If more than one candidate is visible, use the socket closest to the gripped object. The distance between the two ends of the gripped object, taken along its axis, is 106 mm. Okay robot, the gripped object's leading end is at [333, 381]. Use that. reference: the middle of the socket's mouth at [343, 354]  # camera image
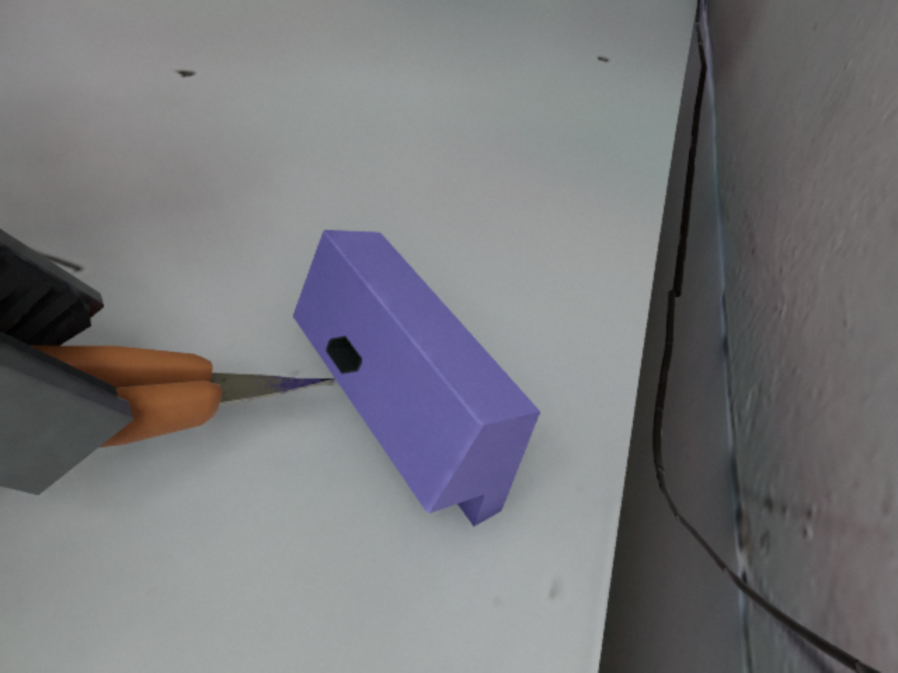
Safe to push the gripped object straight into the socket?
Not yet. Swing the gripped object's rear end 4.0° toward the bottom of the picture and 4.3° to the near side, pivoting on its leading end. Move the gripped object 6 mm toward the top of the picture and 3 mm to the near side. Then guide it straight in.
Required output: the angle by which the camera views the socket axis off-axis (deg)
56.4
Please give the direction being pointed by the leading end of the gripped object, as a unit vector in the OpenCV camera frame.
[0.78, -0.01, 0.62]
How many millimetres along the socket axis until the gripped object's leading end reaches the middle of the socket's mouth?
2 mm
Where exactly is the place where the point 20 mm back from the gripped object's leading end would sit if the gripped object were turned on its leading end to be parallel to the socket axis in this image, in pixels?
[249, 393]
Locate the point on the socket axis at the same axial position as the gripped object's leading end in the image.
[337, 355]
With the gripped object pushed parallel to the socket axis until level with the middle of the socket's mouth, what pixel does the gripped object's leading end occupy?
[339, 380]
